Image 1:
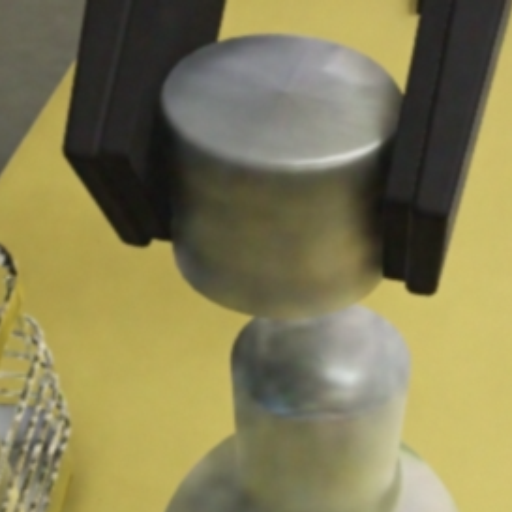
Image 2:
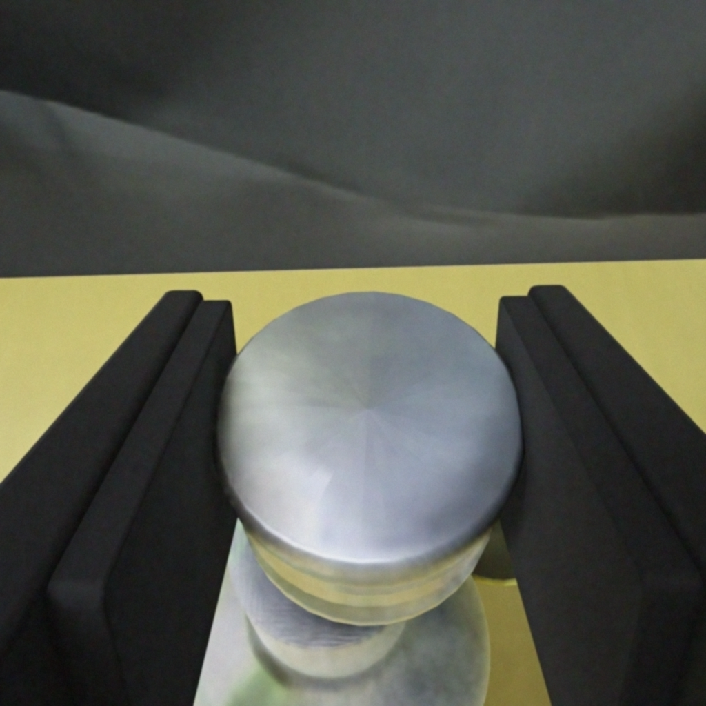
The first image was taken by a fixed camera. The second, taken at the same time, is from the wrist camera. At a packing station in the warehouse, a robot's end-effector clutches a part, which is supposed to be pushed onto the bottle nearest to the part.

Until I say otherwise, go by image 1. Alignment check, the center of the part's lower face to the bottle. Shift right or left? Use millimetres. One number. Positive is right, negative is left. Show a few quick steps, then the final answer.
Lower end at (282, 253), bottle at (321, 359)
Gap along the axis ≈ 18.0 mm
Pushed straight on, it lands at (283, 350)
Its miss has a component of 38.1 px left
Scale that way ≈ 6.68 px/mm
Offset = 38.1 / 6.68 = 5.7 mm
Answer: 5.7
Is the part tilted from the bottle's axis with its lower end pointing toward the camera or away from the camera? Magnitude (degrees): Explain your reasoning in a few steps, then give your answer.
If it were straight, the part would be seen about 51° from end-on
It's seen about 53° from end-on
Its tail end leans 53 - 51 = 2° away from the camera, so its lower end points toward the camera
Answer: 2° toward
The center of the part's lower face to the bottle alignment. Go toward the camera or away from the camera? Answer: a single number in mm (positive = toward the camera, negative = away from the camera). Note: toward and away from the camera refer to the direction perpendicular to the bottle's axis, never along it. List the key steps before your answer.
Image 1: lower end at (282, 253), bottle at (321, 359)
Image 2: lower end at (367, 498), bottle at (324, 545)
Let g be the gap along the axis, d the offset away from image 1's camera, and s the offset to the right in image 1
s ≈ -5.7 mm
In image 1 it looks 13.7 mm out along the axis: 0.71 g + 0.71 d + 0.02 s = 13.7
In image 2 it looks 4.6 mm out along the axis: 0.32 g - 0.95 d - 0.05 s = 4.6
Solving: g = 18.0 mm, d = 1.5 mm
Answer: 1.5
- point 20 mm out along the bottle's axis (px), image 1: (325, 250)
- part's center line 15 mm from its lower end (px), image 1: (283, 150)
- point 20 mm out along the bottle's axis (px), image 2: (316, 488)
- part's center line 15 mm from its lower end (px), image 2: (367, 443)
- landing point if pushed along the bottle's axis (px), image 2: (366, 548)
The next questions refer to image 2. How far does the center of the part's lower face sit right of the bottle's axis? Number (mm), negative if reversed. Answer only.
5.9
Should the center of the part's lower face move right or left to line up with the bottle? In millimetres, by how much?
5.9 mm left
